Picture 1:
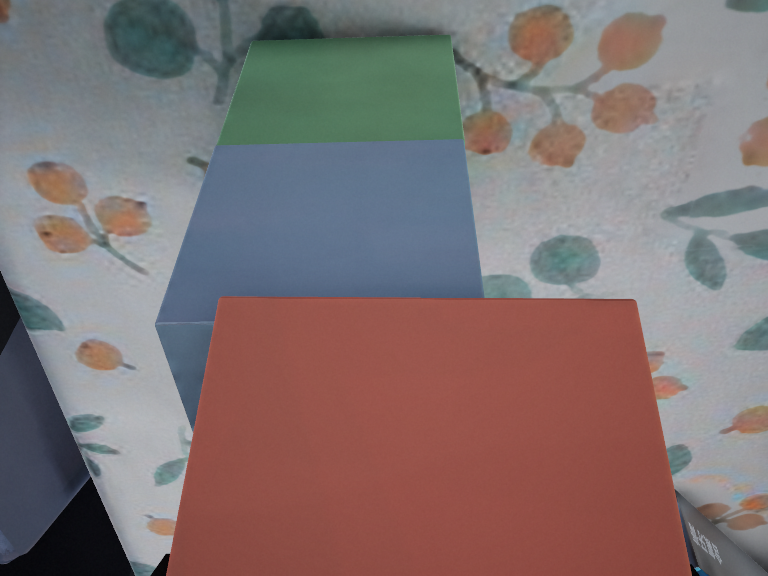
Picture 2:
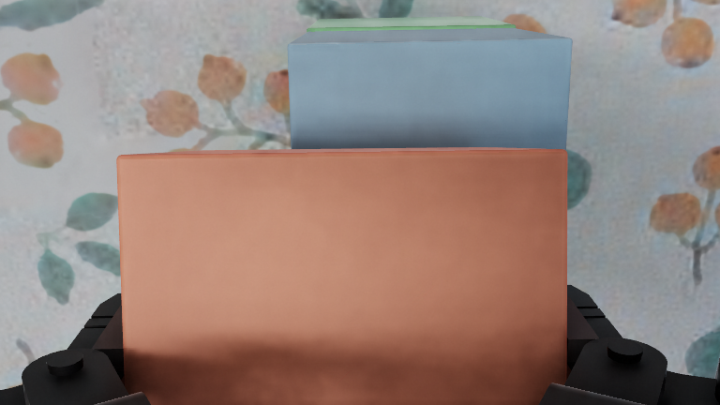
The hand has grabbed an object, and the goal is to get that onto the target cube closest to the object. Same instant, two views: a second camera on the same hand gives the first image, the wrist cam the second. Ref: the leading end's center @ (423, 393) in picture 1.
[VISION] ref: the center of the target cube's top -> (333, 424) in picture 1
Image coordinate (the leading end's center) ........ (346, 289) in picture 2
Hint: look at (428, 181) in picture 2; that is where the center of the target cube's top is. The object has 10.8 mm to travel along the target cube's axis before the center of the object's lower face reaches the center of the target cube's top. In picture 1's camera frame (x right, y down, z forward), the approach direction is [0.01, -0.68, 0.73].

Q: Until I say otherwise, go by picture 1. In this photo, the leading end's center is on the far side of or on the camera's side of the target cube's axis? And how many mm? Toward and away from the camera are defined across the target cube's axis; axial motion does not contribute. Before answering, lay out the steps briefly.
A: Picture 1: leading end at (423, 393), target cube at (333, 424)
Picture 2: leading end at (346, 289), target cube at (428, 181)
Let g be the gap along the axis, d the offset away from picture 1's camera, and s the offset to the right in picture 1
s ≈ 19.8 mm
In picture 1 it looks -7.6 mm out along the axis: 0.8 g + 0.59 d - 0.04 s = -7.6
In picture 2 it looks 18.3 mm out along the axis: 0.26 g - 0.89 d - 0.38 s = 18.3
Solving: g = 10.6 mm, d = -25.9 mm
Answer: Camera's side, 25.9 mm
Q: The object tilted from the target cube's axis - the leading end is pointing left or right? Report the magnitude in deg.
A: Right, 1°
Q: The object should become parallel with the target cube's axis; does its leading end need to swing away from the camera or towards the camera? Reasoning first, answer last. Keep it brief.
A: Leading end at (423, 393)
30 mm back along its center line: (423, 540)
If it were straight, that would be at (428, 526)
The difference has a component of 17.2 px away from the camera
At about 2.84 px/mm, that's 17.2 / 2.84 = 6.1 mm
Its rear end leans asin(6.1 / 30) = 12° that way, so its leading end points towards the camera
Answer: Away
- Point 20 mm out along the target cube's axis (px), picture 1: (327, 499)
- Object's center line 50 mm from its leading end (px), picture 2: (347, 339)
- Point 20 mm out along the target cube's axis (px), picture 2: (436, 202)
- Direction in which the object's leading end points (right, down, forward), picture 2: [-0.03, -0.07, 1.00]
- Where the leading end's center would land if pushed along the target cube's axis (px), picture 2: (346, 273)
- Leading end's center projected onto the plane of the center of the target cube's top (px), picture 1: (422, 354)
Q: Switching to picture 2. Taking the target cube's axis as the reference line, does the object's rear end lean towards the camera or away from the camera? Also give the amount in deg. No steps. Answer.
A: Towards, 11°
